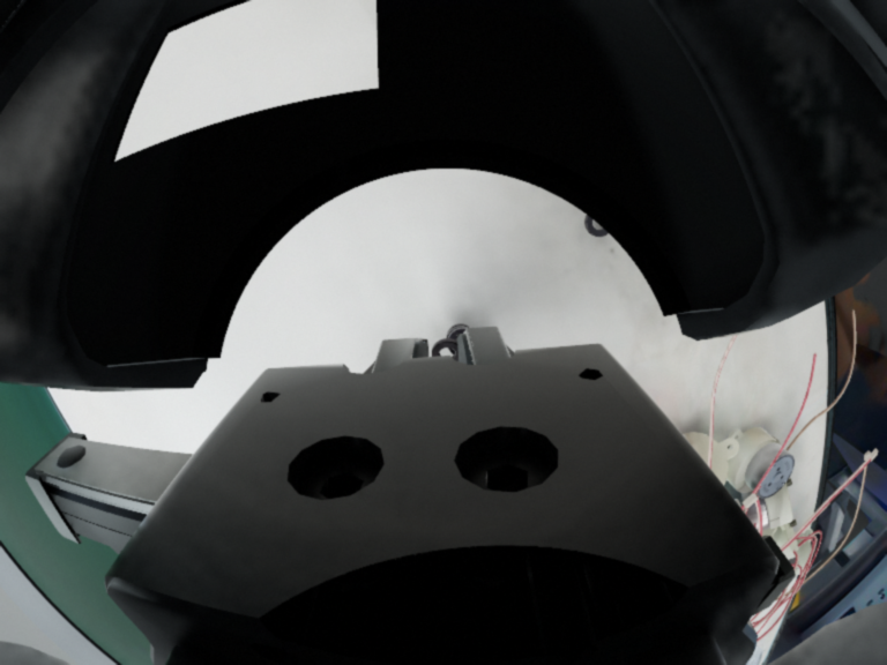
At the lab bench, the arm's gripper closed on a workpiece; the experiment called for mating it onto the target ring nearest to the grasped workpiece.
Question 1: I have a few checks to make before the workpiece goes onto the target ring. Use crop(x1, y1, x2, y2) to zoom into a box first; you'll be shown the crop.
crop(380, 260, 500, 380)
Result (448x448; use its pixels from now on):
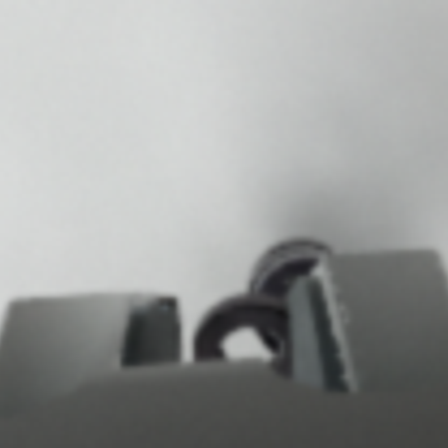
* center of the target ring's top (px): (309, 313)
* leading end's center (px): (251, 340)
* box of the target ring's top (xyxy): [252, 258, 365, 366]
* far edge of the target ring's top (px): (312, 367)
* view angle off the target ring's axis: 18°
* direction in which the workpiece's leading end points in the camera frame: [-0.02, -0.52, 0.85]
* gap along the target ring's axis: 3 mm
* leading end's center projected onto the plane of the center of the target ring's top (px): (250, 327)
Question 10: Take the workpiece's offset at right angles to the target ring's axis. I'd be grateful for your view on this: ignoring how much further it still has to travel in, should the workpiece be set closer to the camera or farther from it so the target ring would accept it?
closer
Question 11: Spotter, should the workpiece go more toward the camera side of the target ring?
Yes
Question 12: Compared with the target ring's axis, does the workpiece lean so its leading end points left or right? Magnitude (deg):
Hard to tell from this view: somewhere between 5° left and 23° right. A closer look or another angle would help.
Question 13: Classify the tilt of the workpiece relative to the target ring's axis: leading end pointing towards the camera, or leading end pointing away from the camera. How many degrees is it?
Unclear from this view: somewhere between 29° towards and 1° towards. I'd look again from closer, or from another side.
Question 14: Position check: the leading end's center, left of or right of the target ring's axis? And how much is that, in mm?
left, 5 mm
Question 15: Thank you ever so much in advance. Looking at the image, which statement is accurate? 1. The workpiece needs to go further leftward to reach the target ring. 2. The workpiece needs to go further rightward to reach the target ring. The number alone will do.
2
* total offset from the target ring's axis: 5 mm
